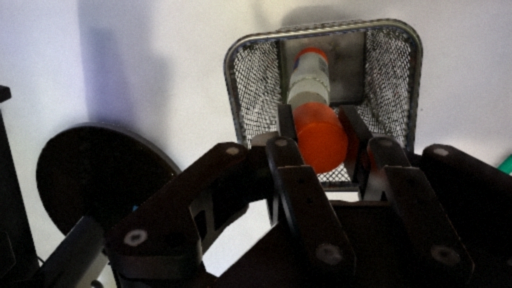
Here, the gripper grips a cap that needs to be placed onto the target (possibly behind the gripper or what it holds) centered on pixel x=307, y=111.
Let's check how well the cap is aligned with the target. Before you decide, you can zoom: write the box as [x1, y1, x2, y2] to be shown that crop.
[250, 50, 360, 160]
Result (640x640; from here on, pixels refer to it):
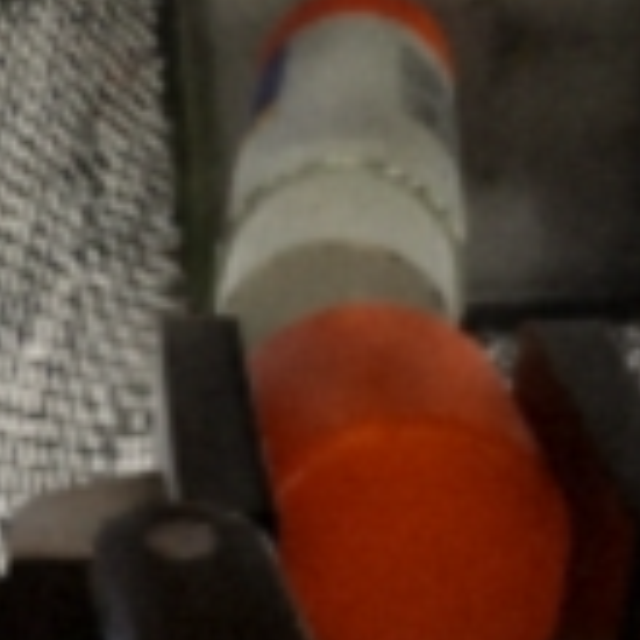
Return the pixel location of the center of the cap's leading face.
(359, 447)
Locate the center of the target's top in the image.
(334, 355)
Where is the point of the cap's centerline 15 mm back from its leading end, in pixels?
(385, 521)
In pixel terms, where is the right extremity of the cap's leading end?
(513, 444)
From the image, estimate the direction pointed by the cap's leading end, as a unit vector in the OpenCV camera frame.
[0.01, -0.46, 0.89]
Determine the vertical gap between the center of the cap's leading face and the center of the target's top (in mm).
18.6
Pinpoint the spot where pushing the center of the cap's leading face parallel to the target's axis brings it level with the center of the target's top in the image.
(362, 363)
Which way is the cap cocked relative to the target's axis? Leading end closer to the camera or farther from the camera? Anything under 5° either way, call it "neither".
neither
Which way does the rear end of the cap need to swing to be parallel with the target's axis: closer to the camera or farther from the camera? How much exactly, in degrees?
2° farther
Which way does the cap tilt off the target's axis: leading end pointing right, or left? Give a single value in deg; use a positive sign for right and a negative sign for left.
-9
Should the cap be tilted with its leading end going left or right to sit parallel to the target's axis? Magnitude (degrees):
9° right
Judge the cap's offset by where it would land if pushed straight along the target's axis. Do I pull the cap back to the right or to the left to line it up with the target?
left
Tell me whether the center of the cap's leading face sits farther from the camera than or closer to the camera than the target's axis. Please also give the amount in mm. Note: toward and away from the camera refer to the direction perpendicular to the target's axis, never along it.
0.8 mm farther
